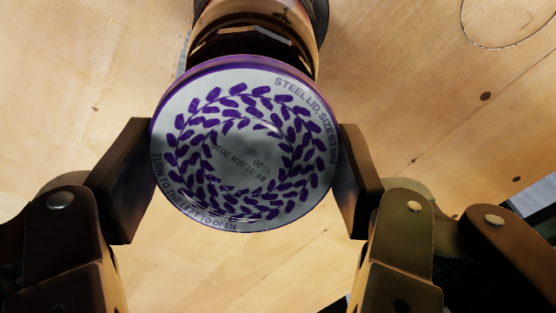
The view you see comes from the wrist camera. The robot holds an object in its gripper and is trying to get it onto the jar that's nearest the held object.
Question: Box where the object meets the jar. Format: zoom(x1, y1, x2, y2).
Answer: zoom(100, 0, 410, 310)
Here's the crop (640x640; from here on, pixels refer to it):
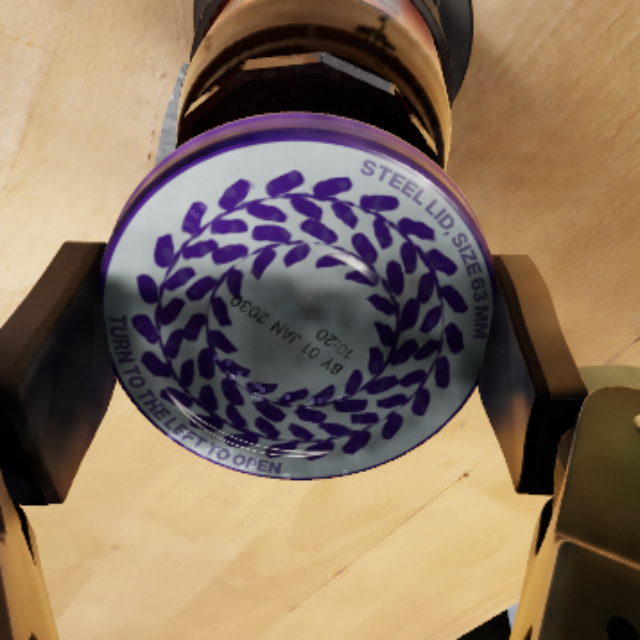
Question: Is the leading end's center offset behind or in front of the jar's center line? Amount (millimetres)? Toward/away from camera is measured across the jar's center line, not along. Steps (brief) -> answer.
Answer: Leading end at [304, 307], jar at [305, 202]
Gap along the axis ≈ 37.1 mm
Pushed straight on, it lands at [317, 206]
Its miss has a component of 2.1 px away from the viewer
Scale that way ≈ 4.05 px/mm
Offset = 2.1 / 4.05 = 0.5 mm
=> 0.5 mm behind
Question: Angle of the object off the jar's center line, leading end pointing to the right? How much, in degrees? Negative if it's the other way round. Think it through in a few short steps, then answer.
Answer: Leading end at [304, 307]
10 mm back along its center line: [303, 337]
If it were straight, that would be at [299, 345]
The difference has a component of 2.7 px to the right
At about 6.19 px/mm, that's 2.7 / 6.19 = 0.4 mm
Its back end leans asin(0.4 / 10) = 2° that way, so its leading end points to the left
=> -2
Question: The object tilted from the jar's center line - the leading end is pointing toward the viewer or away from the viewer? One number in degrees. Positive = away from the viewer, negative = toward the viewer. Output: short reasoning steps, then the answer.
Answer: Leading end at [304, 307]
10 mm back along its center line: [303, 337]
If it were straight, that would be at [299, 345]
The difference has a component of 7.5 px toward the viewer
At about 4.68 px/mm, that's 7.5 / 4.68 = 1.6 mm
Its back end leans asin(1.6 / 10) = 9° that way, so its leading end points away from the viewer
=> 9
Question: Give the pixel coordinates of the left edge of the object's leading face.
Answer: [105, 282]
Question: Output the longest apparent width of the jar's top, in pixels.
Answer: 275
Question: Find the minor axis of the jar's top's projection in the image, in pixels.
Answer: 242
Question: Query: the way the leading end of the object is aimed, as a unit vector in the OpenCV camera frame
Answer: [-0.07, -0.50, 0.86]
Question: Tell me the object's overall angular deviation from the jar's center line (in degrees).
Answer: 10
